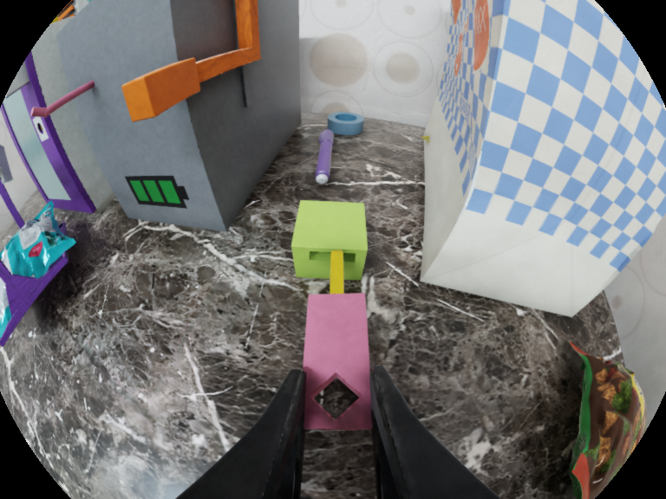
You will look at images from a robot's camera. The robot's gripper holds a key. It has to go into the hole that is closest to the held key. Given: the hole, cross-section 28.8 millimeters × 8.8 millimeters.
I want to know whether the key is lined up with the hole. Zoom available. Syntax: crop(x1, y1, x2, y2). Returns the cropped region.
crop(230, 180, 460, 410)
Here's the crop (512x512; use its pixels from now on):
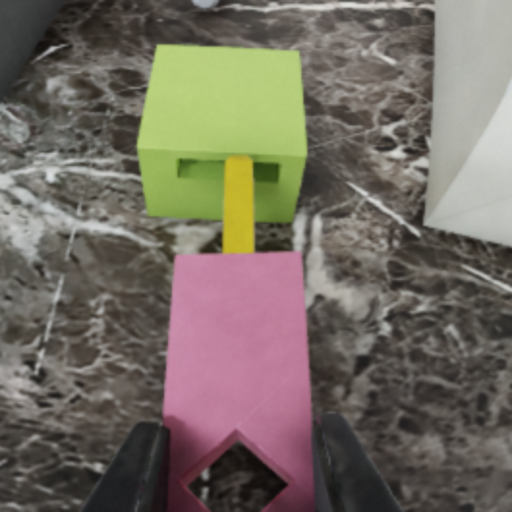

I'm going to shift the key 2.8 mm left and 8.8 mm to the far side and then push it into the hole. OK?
Not yet. Tilt the key's rear end 3 degrees to the far side, pivoting on its leading end. Roll it 5 degrees clockwise, as seen from its rear end. Then make that move, and guide it straight in.

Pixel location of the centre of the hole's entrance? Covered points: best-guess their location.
[228, 170]

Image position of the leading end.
[239, 161]

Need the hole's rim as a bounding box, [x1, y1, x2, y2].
[176, 158, 281, 182]

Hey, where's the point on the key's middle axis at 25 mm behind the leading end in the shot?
[239, 240]

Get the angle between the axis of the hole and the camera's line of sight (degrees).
52

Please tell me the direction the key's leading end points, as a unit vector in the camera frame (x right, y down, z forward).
[0.01, -0.73, 0.69]

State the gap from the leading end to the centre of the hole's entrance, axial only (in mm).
3.5

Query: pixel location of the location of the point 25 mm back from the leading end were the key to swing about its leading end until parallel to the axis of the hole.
[236, 243]

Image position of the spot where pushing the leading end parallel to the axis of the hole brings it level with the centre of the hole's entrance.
[239, 150]
